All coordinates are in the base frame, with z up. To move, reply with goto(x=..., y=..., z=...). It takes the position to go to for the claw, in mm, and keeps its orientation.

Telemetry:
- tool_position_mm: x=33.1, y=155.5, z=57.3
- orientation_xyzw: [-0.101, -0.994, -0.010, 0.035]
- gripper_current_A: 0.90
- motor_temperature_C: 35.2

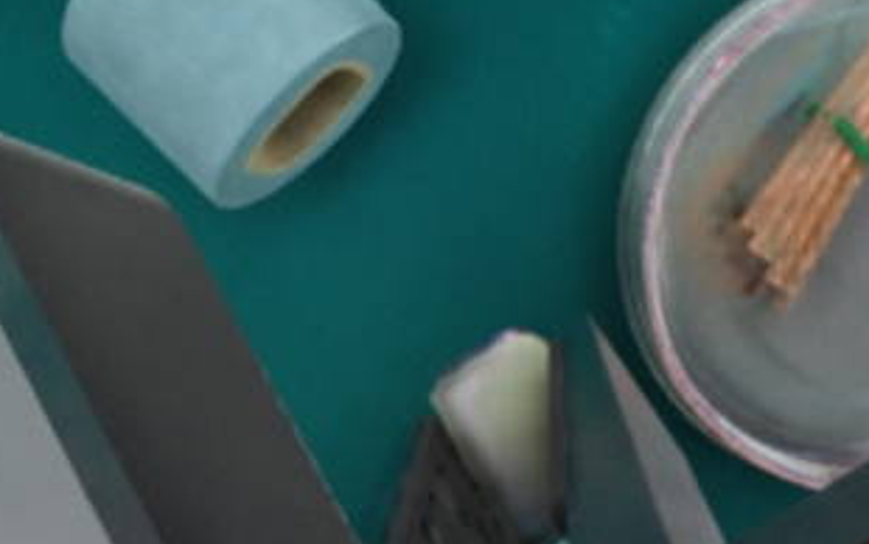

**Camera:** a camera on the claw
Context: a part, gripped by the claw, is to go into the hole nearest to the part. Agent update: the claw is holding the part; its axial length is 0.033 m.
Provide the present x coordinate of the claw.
33.1
